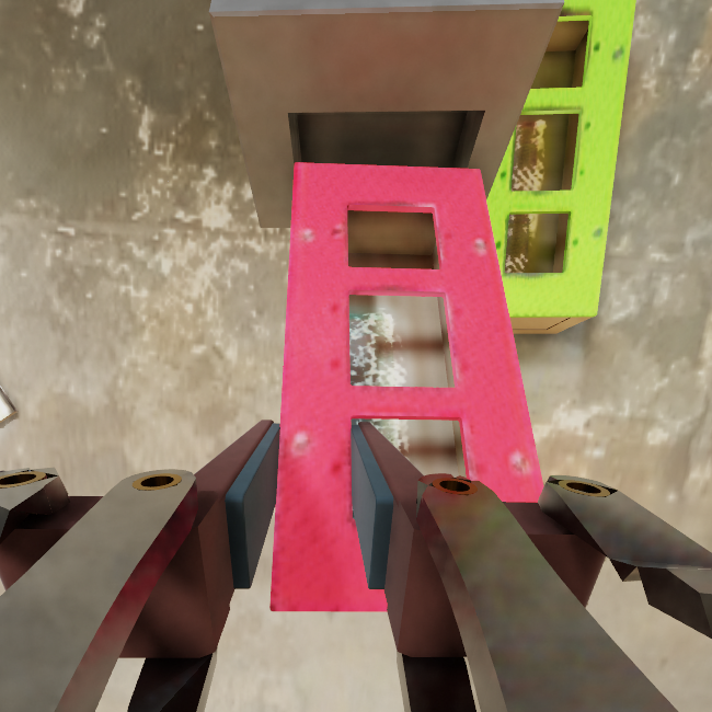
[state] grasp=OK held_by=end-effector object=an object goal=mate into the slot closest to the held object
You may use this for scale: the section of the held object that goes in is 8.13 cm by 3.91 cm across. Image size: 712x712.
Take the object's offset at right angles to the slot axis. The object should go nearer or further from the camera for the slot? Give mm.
Nearer, 8 mm.
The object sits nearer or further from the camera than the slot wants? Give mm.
Further, 8 mm.
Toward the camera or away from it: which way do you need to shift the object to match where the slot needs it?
Toward
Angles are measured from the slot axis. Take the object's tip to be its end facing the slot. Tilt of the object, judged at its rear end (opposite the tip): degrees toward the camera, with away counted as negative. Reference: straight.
2°
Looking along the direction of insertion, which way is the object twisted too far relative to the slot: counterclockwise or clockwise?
clockwise
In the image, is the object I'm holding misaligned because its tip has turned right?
No
